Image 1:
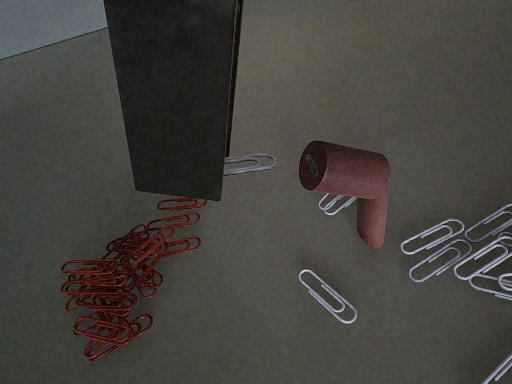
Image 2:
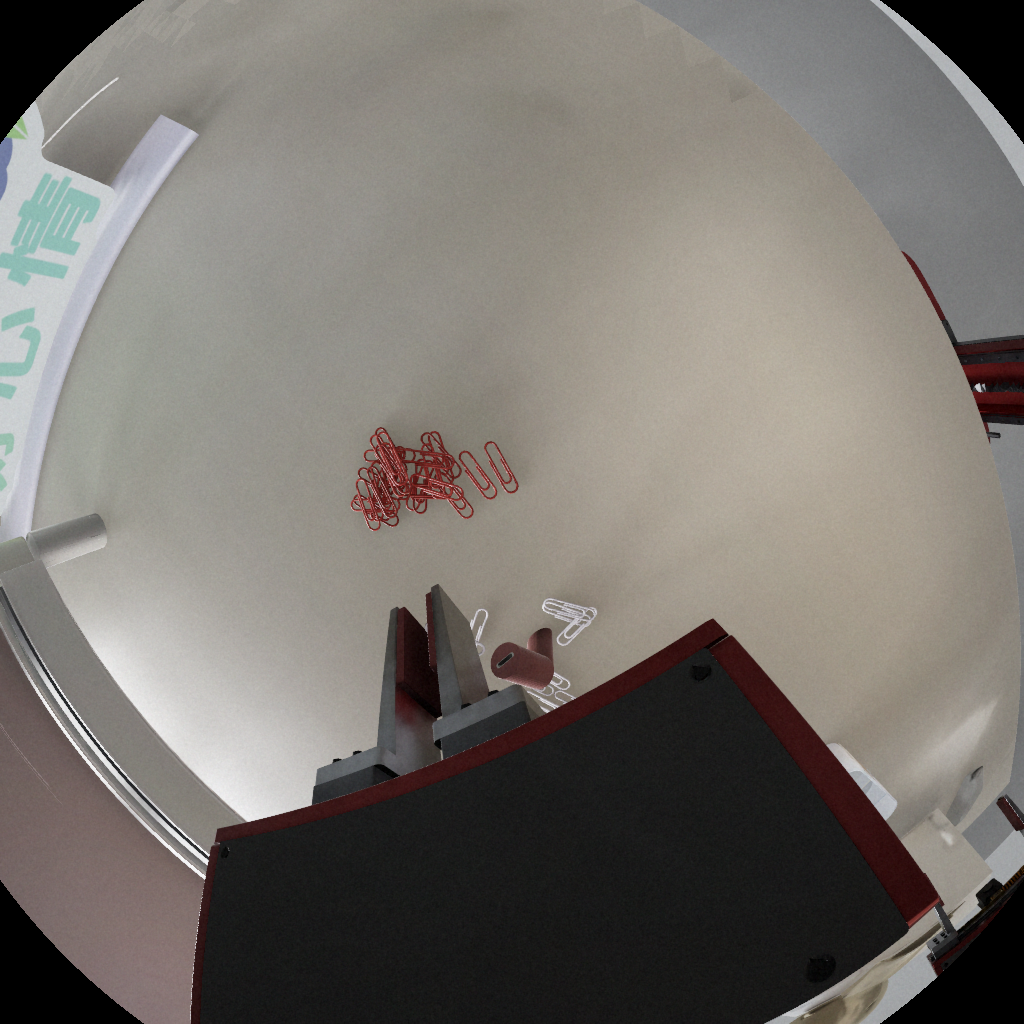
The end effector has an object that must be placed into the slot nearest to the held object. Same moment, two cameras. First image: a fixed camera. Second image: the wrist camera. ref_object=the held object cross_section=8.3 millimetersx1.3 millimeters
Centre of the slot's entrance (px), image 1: [312, 165]
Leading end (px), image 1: [276, 159]
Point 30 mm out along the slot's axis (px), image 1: [231, 151]
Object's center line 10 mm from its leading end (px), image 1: [247, 163]
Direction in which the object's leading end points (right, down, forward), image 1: [0.93, -0.17, 0.32]
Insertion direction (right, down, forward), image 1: [0.90, 0.11, 0.41]
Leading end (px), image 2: [483, 653]
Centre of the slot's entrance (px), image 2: [505, 660]
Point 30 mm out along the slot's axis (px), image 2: [459, 642]
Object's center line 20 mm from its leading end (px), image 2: [445, 634]
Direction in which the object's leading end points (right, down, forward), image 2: [0.77, 0.51, 0.38]
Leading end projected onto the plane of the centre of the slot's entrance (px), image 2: [504, 660]
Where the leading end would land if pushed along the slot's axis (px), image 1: [312, 165]

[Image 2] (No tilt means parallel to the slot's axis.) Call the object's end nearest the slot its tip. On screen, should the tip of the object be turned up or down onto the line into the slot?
up

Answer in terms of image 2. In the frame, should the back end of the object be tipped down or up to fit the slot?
down

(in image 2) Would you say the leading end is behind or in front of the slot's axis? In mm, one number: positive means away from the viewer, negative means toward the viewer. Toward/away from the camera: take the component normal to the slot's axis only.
0.1

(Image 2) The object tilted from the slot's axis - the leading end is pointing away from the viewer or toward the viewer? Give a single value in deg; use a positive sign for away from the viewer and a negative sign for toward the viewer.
-17

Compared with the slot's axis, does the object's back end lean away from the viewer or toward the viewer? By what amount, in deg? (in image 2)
Away, 17 deg

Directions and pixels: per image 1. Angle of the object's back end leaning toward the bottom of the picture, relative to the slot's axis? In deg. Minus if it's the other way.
17

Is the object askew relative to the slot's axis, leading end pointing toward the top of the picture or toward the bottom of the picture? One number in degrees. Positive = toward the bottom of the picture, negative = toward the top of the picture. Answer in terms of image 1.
-17
